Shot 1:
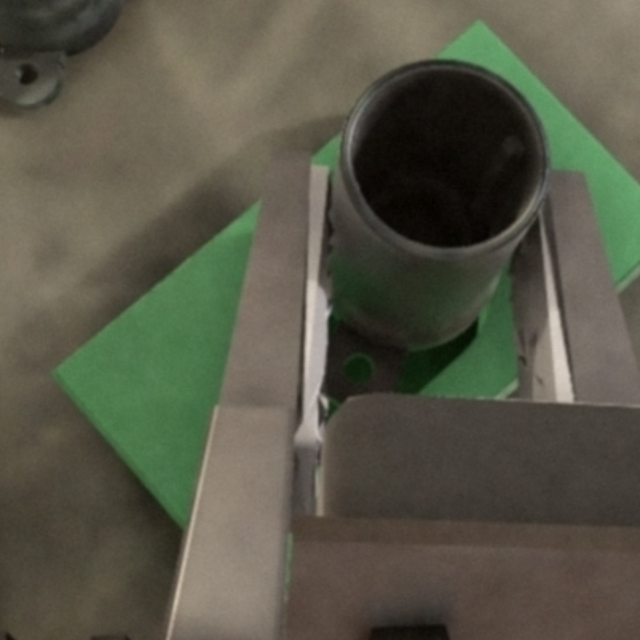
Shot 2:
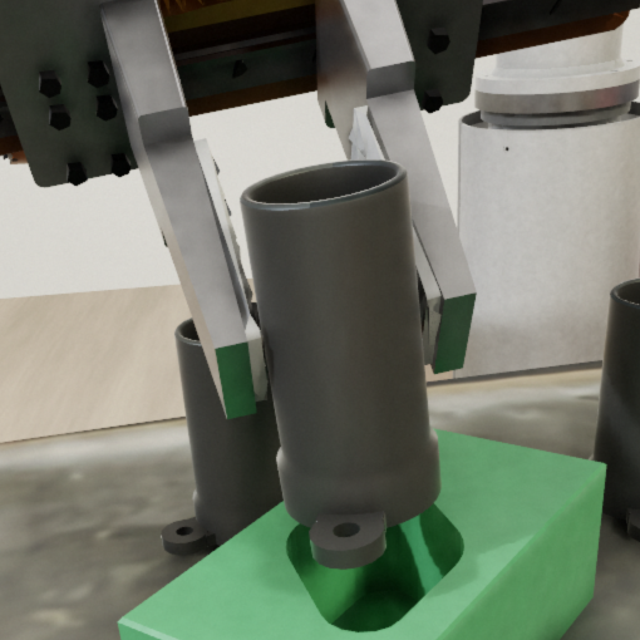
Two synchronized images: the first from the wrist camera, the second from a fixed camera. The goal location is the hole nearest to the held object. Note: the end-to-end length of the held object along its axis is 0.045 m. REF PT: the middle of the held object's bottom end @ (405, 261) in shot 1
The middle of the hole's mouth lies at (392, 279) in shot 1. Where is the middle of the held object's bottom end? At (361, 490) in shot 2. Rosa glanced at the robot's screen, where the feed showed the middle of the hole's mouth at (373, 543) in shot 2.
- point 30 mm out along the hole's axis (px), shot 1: (394, 224)
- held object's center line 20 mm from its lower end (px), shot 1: (421, 221)
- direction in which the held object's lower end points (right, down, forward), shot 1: [-0.15, 0.27, 0.95]
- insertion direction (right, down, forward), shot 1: [-0.07, 0.26, 0.96]
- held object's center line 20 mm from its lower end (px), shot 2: (346, 366)
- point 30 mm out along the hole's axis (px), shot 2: (366, 359)
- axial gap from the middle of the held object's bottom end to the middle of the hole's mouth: 9.7 mm
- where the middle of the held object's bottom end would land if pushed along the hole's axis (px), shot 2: (364, 545)
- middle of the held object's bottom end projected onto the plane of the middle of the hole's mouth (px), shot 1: (404, 277)
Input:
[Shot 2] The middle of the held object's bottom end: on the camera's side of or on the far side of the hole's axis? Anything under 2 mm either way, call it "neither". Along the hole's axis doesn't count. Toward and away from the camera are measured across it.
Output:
neither
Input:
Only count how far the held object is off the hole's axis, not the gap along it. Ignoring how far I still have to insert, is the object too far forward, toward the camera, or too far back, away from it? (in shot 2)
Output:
It's too far forward.
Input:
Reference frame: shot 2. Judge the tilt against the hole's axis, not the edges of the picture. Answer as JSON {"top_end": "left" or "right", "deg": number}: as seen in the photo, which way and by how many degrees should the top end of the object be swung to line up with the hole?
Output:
{"top_end": "right", "deg": 4}
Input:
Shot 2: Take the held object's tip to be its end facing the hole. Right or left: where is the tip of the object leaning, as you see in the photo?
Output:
right
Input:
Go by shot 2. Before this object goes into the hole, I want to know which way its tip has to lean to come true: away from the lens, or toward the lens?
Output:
Toward the lens
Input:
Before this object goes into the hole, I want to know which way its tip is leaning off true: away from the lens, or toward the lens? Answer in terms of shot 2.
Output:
Away from the lens
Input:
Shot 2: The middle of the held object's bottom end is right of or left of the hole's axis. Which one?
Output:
left
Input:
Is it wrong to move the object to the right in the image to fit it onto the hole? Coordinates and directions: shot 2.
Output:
No
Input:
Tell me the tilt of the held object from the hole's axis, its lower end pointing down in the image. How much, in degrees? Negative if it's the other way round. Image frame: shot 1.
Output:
1
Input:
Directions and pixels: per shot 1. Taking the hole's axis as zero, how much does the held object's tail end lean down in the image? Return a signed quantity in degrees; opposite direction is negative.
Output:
-1
